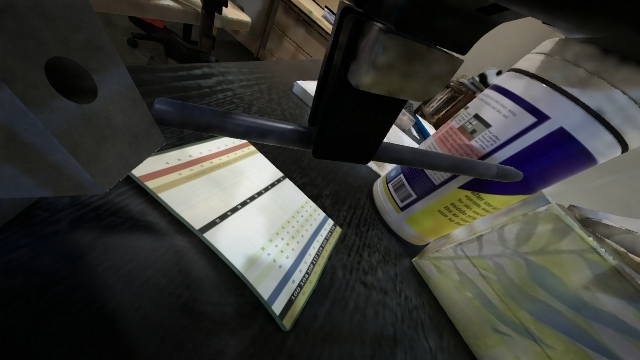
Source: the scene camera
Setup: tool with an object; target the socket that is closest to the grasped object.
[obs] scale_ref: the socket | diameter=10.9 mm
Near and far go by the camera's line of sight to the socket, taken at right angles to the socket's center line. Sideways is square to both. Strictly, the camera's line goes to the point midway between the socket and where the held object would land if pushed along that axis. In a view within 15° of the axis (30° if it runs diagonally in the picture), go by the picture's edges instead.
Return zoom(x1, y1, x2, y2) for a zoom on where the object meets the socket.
zoom(0, 0, 320, 320)
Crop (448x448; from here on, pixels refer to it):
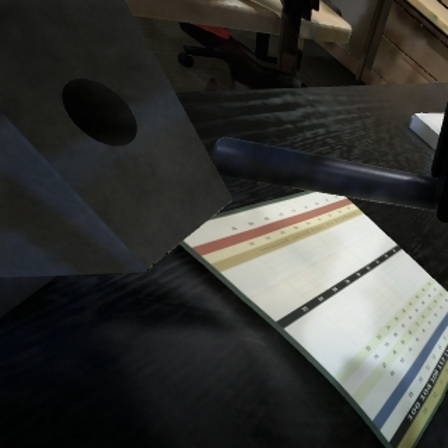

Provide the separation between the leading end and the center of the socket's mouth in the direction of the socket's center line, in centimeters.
1.58 cm

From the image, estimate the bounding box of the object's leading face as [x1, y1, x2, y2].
[211, 135, 233, 176]

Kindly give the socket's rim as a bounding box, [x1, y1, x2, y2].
[62, 78, 136, 145]

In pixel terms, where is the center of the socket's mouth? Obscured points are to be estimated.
(103, 114)

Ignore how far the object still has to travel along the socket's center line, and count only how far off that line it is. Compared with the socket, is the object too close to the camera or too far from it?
Too far

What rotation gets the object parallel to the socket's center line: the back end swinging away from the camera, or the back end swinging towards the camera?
Towards

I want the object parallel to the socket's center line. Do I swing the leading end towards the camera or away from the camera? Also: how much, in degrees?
Away, 8°

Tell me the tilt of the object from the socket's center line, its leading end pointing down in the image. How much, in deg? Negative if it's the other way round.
-13

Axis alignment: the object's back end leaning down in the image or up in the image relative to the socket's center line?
Down

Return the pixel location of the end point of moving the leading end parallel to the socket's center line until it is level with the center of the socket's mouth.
(143, 158)

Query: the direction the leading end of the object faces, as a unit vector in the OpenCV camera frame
[-0.96, -0.12, -0.27]

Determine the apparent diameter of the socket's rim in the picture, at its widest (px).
87 px

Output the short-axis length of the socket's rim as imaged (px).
50 px

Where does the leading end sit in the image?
(223, 156)
